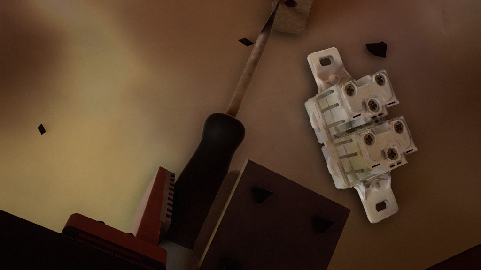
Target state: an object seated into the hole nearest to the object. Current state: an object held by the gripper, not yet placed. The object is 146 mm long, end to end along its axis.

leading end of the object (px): [279, 1]
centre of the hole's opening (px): [291, 3]
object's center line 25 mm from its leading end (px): [260, 45]
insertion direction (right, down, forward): [0.17, -0.95, 0.25]
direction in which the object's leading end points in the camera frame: [0.37, -0.89, 0.27]

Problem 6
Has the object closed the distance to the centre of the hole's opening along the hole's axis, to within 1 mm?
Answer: yes

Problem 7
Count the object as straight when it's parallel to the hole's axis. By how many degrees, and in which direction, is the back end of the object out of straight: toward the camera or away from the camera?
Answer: 2°, toward the camera

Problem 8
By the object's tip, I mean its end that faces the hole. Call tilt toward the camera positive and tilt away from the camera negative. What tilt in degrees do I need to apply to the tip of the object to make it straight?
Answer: +2°

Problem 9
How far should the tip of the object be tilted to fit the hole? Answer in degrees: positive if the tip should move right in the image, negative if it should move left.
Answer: -11°

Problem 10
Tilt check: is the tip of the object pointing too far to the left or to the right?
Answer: right

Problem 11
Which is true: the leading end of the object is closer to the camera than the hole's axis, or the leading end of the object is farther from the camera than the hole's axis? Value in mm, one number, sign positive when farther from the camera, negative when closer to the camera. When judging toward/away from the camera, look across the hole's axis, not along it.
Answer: -1.6
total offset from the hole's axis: 5.9 mm
